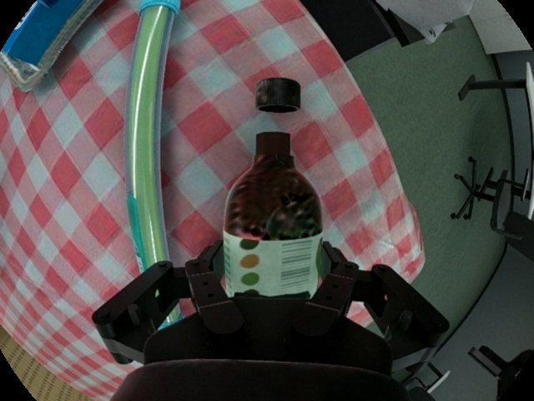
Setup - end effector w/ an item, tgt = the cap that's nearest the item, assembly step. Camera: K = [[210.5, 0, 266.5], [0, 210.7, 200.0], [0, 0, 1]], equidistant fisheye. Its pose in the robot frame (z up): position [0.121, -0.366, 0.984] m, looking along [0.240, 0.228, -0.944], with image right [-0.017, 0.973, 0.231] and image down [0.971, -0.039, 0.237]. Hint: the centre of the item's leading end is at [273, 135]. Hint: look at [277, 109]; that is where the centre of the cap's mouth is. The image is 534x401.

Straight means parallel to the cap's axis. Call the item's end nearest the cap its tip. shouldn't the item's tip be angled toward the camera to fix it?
yes
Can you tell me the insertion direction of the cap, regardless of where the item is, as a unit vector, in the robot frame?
[-1.00, 0.00, 0.00]
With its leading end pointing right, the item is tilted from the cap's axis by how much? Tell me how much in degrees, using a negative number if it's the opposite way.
-0.8
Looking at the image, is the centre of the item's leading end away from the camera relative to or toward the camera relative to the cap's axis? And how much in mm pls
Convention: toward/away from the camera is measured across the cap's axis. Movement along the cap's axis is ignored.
Unclear from this view: somewhere between 1 mm away and 15 mm away. I'd look again from closer, or from another side.
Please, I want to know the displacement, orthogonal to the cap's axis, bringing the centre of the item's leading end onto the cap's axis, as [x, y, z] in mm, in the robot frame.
[0.0, 0.9, 5.0]
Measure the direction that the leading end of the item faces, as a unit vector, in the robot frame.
[-0.99, 0.02, -0.13]
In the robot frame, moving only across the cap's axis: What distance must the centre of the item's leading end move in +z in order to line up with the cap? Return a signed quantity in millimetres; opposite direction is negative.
5
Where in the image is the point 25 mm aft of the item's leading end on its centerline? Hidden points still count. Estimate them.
[273, 173]
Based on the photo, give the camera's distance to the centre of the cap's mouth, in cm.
13.6 cm
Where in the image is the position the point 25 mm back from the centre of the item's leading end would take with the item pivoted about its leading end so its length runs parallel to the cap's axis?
[273, 173]
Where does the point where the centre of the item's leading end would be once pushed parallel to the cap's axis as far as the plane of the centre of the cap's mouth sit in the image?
[274, 110]
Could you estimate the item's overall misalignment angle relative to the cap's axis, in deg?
7.8
